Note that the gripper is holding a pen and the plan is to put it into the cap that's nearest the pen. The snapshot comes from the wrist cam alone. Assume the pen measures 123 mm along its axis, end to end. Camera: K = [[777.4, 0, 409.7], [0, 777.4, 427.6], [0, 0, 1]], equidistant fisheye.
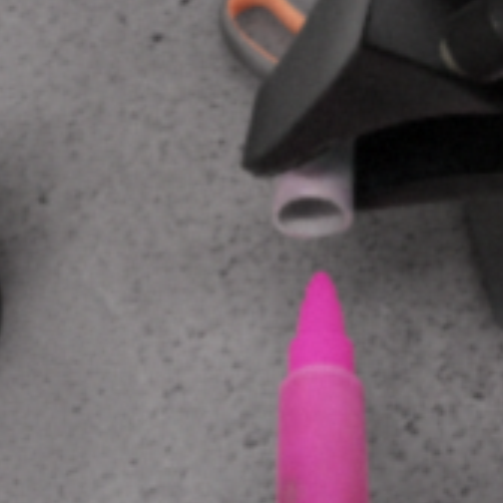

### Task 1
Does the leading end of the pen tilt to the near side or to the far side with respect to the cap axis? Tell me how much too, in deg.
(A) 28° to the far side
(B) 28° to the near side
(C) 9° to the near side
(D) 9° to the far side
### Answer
D
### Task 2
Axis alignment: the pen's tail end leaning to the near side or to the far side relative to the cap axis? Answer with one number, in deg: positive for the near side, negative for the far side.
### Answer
9
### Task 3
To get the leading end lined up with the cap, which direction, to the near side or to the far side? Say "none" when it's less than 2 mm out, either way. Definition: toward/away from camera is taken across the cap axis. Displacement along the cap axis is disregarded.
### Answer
Near side
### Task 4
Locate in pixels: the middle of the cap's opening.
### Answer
[311, 217]
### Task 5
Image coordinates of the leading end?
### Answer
[321, 273]
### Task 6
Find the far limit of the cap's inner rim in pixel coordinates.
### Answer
[310, 235]
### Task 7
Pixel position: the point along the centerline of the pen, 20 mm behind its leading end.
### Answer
[321, 362]
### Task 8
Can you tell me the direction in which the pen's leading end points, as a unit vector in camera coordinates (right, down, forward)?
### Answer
[-0.06, -0.89, 0.45]
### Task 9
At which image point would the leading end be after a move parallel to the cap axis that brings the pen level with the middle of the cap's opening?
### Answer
[321, 240]
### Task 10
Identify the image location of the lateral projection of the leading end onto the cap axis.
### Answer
[309, 251]
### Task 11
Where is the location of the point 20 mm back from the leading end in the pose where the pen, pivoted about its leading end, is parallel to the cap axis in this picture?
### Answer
[319, 370]
